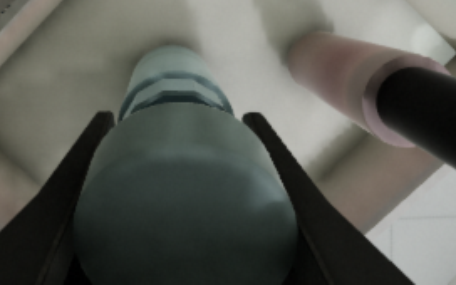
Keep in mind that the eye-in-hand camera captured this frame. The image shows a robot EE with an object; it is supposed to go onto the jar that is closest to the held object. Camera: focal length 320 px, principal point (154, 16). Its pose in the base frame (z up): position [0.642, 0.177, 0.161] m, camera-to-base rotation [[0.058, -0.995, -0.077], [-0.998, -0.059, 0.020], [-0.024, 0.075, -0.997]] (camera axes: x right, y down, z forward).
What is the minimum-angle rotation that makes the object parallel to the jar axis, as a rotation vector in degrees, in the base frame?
[0, 10, 0]
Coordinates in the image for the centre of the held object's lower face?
(180, 181)
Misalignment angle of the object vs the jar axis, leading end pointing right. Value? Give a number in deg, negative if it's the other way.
2
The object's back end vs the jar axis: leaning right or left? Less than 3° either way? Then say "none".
none
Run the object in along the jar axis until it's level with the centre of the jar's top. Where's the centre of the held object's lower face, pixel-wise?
(176, 142)
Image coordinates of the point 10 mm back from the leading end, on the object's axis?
(182, 218)
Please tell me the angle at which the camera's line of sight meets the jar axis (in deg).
27
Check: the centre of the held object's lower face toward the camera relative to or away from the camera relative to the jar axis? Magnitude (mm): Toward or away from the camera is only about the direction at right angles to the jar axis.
2.2 mm toward
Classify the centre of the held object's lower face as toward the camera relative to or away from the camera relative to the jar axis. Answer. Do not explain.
Toward
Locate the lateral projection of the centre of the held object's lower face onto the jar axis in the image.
(182, 190)
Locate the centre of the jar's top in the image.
(178, 149)
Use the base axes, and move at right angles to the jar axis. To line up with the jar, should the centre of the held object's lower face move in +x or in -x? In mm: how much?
2.2 mm -x
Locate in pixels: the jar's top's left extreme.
(117, 155)
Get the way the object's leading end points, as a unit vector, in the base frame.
[0.17, -0.01, -0.99]
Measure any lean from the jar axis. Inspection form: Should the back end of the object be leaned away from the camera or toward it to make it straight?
The back end should be leaned 10° toward the camera.
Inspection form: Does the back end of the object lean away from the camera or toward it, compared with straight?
The back end leans 10° away from the camera.
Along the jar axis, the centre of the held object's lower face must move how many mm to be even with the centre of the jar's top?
19.2 mm
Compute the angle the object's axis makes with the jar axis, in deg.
10
